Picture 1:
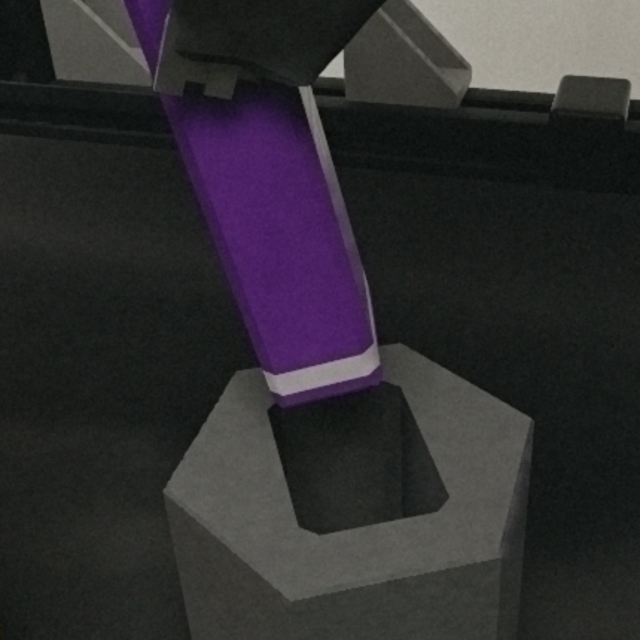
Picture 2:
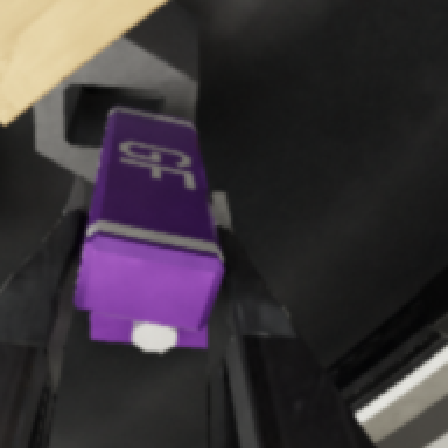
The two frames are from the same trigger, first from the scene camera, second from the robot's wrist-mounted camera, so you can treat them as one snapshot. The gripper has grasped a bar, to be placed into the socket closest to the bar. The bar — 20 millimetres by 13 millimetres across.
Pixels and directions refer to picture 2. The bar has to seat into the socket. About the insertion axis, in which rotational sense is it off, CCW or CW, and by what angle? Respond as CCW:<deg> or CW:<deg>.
CW:9
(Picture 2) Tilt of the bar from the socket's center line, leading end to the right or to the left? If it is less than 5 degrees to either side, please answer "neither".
neither
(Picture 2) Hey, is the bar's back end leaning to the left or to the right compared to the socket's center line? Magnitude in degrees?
right, 2 degrees
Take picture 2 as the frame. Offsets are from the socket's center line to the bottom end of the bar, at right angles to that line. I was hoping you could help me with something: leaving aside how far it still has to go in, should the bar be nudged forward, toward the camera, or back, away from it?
back
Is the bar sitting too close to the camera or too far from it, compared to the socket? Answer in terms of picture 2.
Too close
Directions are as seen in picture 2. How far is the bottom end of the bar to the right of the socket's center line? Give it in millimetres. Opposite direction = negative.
8.9
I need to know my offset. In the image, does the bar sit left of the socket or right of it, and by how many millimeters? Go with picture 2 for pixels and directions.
Right of it, 8.9 mm
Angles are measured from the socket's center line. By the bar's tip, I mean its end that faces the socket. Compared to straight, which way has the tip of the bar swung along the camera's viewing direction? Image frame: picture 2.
Away from the camera
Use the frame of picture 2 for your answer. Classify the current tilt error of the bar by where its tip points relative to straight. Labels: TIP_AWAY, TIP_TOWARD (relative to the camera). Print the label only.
TIP_AWAY
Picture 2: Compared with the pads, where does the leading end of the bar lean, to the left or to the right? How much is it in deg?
0 degrees
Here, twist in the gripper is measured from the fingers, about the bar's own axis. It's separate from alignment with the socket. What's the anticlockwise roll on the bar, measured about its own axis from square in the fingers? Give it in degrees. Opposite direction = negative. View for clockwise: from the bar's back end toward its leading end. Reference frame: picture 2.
-7
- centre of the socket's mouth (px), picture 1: (353, 451)
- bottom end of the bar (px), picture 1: (327, 354)
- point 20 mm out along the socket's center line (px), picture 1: (346, 315)
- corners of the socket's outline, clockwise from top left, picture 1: (264, 401), (396, 377), (454, 508), (301, 539)
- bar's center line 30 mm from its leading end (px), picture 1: (256, 136)
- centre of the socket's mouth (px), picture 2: (113, 118)
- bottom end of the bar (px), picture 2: (148, 136)
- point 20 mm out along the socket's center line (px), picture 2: (103, 164)
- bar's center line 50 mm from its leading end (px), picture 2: (148, 242)
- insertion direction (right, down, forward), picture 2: [0.07, -0.53, 0.85]
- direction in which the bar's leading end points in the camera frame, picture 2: [0.01, -0.35, 0.94]
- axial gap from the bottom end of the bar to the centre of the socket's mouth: 8.2 mm
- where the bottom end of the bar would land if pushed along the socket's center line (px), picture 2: (150, 118)
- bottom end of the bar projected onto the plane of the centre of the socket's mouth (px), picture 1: (331, 406)
